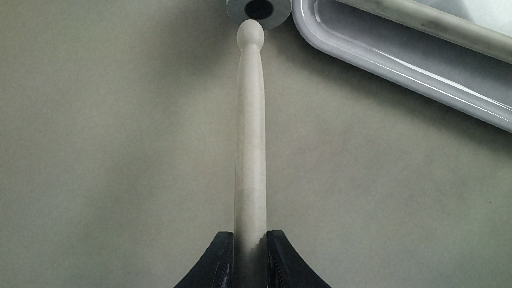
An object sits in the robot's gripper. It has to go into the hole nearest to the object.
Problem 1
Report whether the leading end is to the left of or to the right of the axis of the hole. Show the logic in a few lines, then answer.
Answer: Leading end at [250, 22], hole at [259, 9]
Gap along the axis ≈ 10.4 mm
Pushed straight in, it lands at [250, 5]
Its miss has a component of 8.6 px to the left
Scale that way ≈ 1.82 px/mm
Offset = 8.6 / 1.82 = 4.7 mm
Final answer: left
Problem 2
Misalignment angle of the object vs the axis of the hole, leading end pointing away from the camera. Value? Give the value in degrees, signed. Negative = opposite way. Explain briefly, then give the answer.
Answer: If it were straight, the object would be seen about 51° from end-on
It's seen about 51° from end-on
Its rear end leans 51 - 51 = 0°
Final answer: 0
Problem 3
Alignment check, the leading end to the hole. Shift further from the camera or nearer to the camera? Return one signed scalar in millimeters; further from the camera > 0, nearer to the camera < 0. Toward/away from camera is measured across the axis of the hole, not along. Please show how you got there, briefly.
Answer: Leading end at [250, 22], hole at [259, 9]
Gap along the axis ≈ 10.4 mm
Pushed straight in, it lands at [250, 5]
Its miss has a component of 4.1 px nearer to the camera
Scale that way ≈ 1.33 px/mm
Offset = 4.1 / 1.33 = 3.1 mm
Final answer: 3.1
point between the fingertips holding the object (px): [249, 252]
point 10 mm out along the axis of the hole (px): [259, 25]
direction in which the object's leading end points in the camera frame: [0.00, -0.96, 0.27]
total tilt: 1 degree
